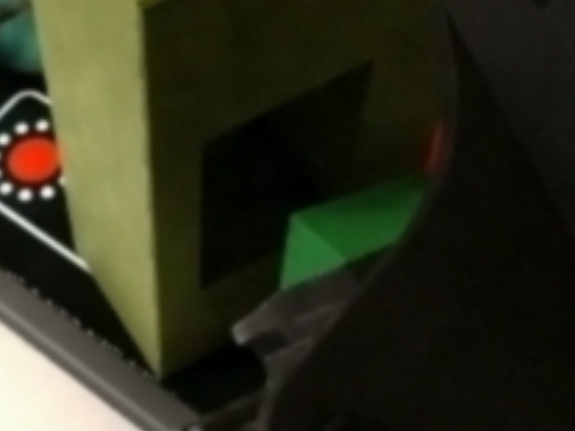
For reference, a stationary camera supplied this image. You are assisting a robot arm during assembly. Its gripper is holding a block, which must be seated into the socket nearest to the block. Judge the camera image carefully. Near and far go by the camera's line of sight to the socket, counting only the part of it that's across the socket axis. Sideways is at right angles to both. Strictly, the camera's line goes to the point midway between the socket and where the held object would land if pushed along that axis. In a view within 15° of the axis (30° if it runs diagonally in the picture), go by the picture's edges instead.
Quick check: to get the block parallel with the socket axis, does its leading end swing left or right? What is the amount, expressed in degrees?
Right, 7°
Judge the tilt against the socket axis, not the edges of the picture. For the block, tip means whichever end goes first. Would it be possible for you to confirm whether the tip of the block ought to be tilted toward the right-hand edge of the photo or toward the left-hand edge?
It ought to be tilted toward the right-hand edge.
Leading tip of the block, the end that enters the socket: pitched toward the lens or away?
Away
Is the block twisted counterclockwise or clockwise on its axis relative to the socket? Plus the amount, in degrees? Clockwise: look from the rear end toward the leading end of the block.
Clockwise, 14°
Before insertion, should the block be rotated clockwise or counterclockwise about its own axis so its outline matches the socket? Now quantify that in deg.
Counterclockwise, 14°
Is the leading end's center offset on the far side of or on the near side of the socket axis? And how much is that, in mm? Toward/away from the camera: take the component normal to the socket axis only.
Far side, 18.8 mm
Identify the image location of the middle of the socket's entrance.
[279, 184]
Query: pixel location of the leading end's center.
[341, 288]
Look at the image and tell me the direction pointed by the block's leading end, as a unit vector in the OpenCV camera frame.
[-0.41, -0.50, 0.76]
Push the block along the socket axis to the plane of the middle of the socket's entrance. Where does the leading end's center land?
[296, 234]
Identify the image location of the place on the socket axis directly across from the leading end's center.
[327, 243]
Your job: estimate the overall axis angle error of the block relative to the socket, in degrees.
16°
